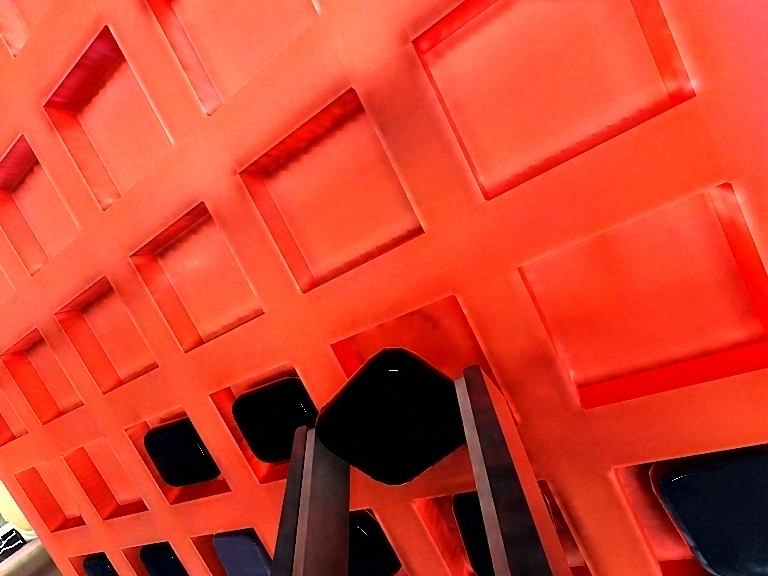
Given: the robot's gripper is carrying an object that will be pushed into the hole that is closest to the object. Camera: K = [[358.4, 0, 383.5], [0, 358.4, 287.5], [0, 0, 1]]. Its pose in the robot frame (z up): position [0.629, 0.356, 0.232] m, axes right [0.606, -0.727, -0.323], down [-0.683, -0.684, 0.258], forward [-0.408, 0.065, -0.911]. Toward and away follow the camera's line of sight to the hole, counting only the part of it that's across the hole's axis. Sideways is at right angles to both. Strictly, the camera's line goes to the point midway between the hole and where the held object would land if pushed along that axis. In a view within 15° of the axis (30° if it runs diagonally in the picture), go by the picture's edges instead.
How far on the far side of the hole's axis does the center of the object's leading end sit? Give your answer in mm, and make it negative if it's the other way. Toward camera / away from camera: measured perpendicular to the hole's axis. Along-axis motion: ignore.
-2
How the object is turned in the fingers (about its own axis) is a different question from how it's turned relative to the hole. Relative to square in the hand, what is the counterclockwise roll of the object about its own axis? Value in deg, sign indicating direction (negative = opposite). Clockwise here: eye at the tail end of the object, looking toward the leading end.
23
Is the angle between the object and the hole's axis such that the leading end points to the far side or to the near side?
Near side
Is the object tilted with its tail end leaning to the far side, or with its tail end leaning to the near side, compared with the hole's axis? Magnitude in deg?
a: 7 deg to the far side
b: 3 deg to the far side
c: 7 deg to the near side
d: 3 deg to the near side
a
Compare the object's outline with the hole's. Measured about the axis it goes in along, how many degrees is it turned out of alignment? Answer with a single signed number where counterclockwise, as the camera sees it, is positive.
+23 degrees
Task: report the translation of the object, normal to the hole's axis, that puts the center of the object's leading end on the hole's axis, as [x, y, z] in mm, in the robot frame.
[-1.0, -3.0, 0.0]
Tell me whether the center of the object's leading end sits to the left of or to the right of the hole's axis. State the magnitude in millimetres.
3 mm left
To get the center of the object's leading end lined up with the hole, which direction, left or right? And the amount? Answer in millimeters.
3 mm right
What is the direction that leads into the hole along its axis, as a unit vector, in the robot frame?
[0.00, 0.00, -1.00]
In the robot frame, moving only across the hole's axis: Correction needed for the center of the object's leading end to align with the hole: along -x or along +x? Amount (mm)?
1 mm -x
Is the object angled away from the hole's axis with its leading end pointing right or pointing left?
Left
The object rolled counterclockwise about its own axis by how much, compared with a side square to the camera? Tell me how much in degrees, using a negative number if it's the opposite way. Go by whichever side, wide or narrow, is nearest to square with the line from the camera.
-29
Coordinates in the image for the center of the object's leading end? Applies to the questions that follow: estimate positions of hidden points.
x=396, y=408
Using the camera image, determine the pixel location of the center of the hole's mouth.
x=418, y=382
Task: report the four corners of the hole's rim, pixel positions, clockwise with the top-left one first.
x=329, y=344, x=454, y=292, x=519, y=425, x=388, y=455
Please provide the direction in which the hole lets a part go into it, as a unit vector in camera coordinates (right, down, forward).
[0.32, -0.26, 0.91]
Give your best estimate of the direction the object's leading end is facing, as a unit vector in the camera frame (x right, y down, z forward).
[0.16, -0.44, 0.88]
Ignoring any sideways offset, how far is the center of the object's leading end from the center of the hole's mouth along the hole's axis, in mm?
21 mm
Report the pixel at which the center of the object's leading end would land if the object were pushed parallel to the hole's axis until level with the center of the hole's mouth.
x=413, y=374
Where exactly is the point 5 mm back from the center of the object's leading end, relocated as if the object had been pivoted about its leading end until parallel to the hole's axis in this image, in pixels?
x=390, y=418
